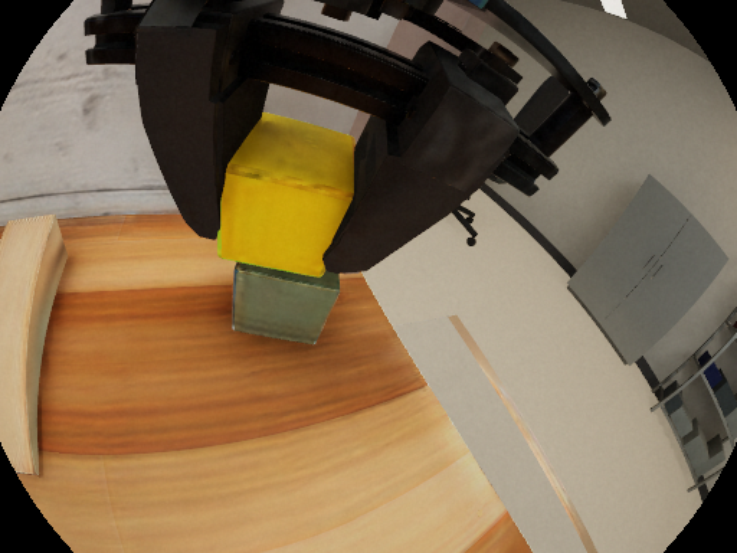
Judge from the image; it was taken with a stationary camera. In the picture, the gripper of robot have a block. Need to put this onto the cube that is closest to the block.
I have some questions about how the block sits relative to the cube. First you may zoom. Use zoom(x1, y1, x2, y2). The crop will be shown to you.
zoom(100, 100, 360, 360)
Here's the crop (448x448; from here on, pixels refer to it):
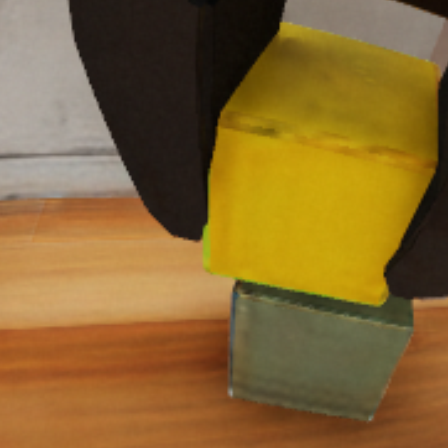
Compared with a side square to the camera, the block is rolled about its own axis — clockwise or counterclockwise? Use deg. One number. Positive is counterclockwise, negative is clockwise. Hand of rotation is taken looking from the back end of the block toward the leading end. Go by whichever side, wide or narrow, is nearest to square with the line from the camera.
1
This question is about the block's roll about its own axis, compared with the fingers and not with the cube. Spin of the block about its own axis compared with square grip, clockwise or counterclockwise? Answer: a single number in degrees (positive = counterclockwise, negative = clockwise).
2
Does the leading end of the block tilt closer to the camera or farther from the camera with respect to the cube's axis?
Farther
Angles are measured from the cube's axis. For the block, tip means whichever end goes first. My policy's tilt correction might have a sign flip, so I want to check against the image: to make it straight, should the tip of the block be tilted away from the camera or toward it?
The tip should be tilted toward the camera.
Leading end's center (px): (305, 225)
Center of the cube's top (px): (333, 253)
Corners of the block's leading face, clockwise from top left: (244, 156), (388, 189), (383, 311), (200, 276)
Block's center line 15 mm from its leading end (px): (322, 157)
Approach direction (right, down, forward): [-0.37, 0.70, 0.61]
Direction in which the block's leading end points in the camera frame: [-0.40, 0.55, 0.73]
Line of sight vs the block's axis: 44°
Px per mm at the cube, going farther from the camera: 3.4
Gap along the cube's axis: 4.7 mm
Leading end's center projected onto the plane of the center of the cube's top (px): (300, 247)
